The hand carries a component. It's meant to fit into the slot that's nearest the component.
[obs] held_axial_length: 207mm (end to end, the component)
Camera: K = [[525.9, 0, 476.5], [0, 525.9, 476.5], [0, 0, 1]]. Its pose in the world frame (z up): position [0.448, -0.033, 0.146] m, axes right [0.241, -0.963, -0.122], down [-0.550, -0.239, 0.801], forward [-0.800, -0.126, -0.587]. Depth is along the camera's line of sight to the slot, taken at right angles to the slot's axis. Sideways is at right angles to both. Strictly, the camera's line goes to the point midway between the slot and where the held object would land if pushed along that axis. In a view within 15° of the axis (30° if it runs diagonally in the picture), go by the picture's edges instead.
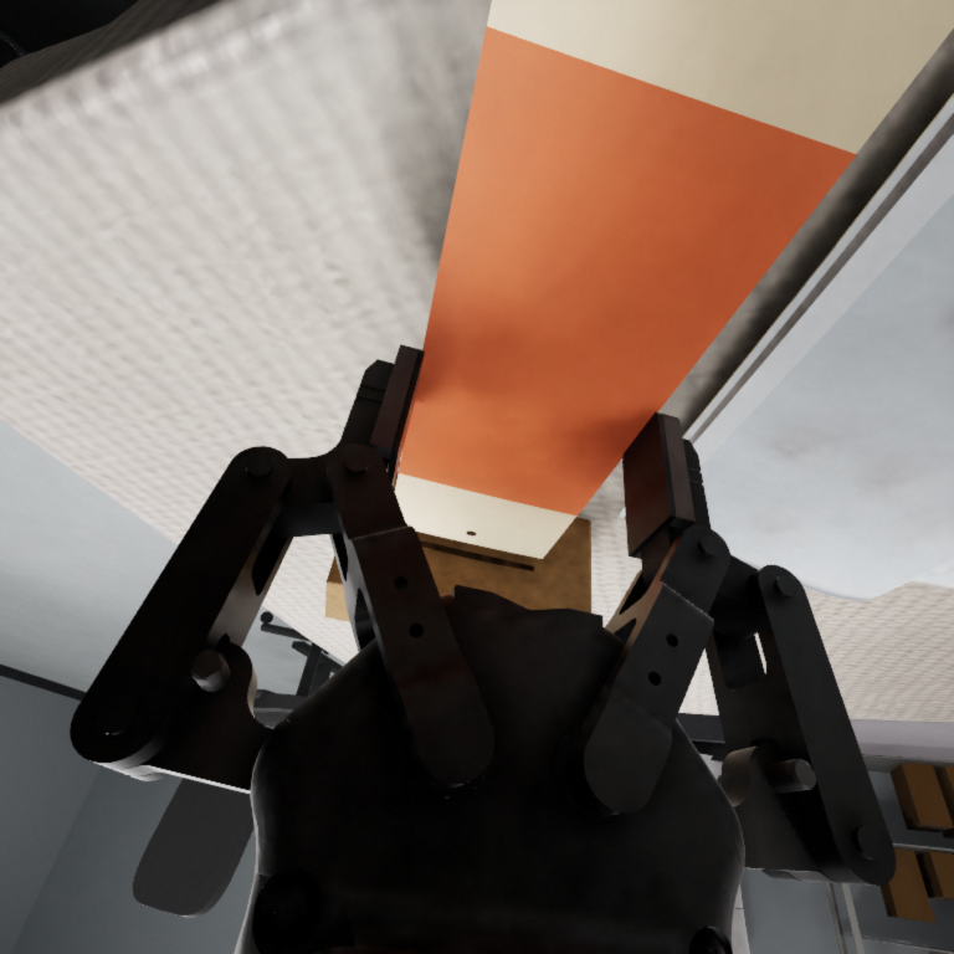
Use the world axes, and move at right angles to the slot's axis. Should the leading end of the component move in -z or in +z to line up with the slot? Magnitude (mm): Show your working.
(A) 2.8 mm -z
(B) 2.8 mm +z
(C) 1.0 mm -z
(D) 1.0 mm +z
Move right ≈ -0.2 mm, along [0.00, -0.96, 0.27]
Move away from the camera ≈ 2.9 mm, along [0.00, -0.27, -0.96]
z: -0.2 × 0.27 + 2.9 × -0.96 = -2.8 mm
Answer: A
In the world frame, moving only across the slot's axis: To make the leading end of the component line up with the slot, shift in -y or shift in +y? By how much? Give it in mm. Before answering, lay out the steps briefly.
Move right ≈ -0.2 mm, along [0.00, -0.96, 0.27]
Move away from the camera ≈ 2.9 mm, along [0.00, -0.27, -0.96]
y: -0.2 × -0.96 + 2.9 × -0.27 = -0.6 mm
Answer: -y, 0.6 mm
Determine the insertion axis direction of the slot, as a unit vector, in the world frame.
[-1.00, 0.00, 0.00]
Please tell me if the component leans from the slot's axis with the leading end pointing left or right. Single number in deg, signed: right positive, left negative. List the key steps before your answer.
Leading end at (466, 542)
50 mm back along its center line: (497, 476)
If it were straight, that would be at (498, 477)
The difference has a component of 1.6 px left
At about 2.87 px/mm, that's 1.6 / 2.87 = 0.6 mm
Its rear end leans asin(0.6 / 50) = 1° that way, so its leading end points right
Answer: 1
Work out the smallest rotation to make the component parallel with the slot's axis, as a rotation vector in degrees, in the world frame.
[0, 0, -1]
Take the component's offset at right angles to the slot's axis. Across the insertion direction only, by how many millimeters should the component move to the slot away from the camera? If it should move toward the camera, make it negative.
+2.9 mm
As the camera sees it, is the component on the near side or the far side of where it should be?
the near side
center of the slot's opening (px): (460, 553)
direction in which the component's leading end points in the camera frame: [-0.23, 0.55, 0.80]
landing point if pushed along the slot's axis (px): (458, 558)
